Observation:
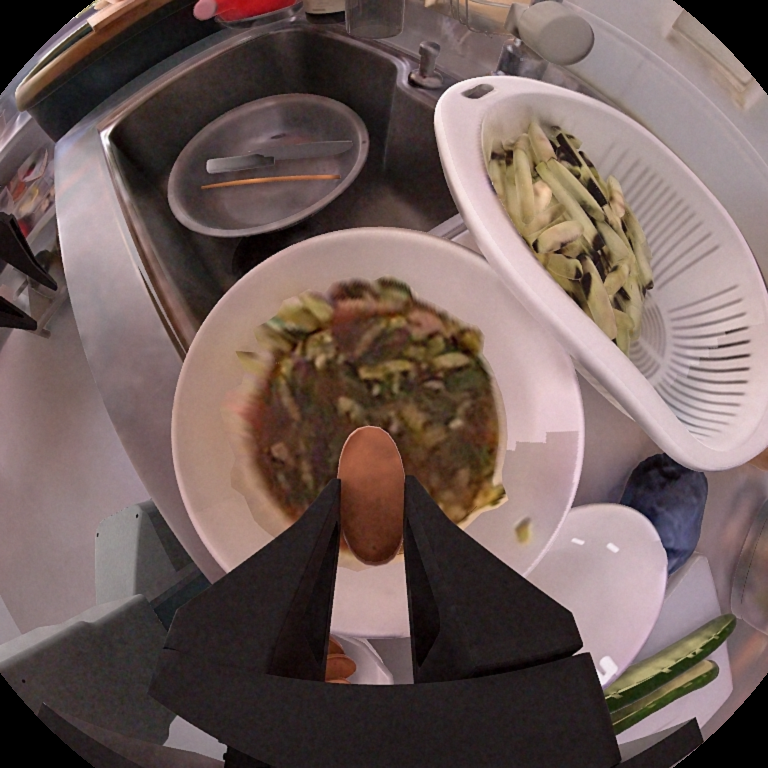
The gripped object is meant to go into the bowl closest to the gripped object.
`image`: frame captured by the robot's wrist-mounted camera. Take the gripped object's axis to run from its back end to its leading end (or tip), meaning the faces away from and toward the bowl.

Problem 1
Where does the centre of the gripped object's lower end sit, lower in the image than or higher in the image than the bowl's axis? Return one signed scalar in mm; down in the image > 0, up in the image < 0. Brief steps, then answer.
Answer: Leading end at (372, 501), bowl at (378, 433)
Gap along the axis ≈ 3.1 mm
Pushed straight in, it lands at (372, 499)
Its miss has a component of 65.8 px down in the image
Scale that way ≈ 2.65 px/mm
Offset = 65.8 / 2.65 = 24.8 mm
Final answer: 24.8

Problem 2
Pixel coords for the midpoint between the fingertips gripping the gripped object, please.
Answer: (372, 490)

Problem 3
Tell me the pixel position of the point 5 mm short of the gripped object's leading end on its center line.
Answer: (372, 503)

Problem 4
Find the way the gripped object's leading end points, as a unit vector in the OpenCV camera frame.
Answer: [-0.02, 0.16, 0.99]
